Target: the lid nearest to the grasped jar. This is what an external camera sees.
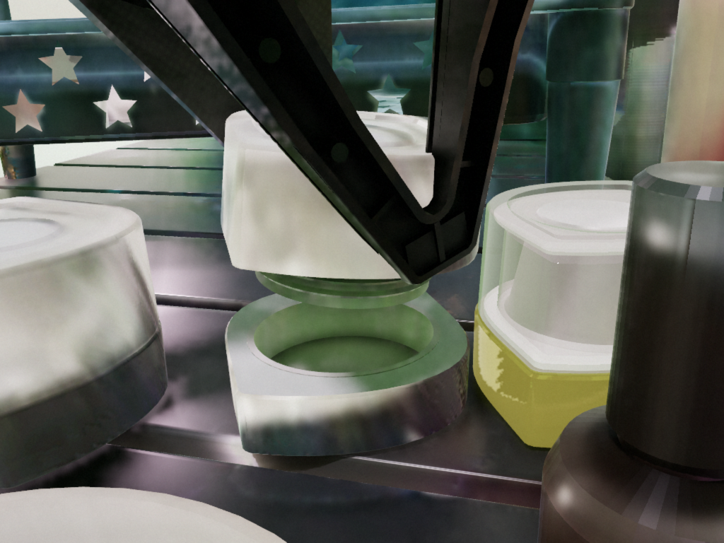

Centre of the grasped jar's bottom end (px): (342, 273)
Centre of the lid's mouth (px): (343, 329)
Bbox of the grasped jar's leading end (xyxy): [255, 245, 428, 308]
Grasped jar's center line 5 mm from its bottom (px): (344, 250)
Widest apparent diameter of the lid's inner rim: 179 px
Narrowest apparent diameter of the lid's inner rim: 73 px
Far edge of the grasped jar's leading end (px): (341, 246)
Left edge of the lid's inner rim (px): (253, 332)
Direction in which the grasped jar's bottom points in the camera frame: [-0.08, 0.93, 0.35]
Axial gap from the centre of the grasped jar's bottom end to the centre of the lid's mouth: 12.6 mm
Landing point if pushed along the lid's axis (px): (344, 329)

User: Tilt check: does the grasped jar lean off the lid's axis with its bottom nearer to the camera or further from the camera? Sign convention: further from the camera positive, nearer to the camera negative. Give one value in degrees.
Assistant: 1

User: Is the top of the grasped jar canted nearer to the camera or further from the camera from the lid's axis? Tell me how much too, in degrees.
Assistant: Nearer, 1°
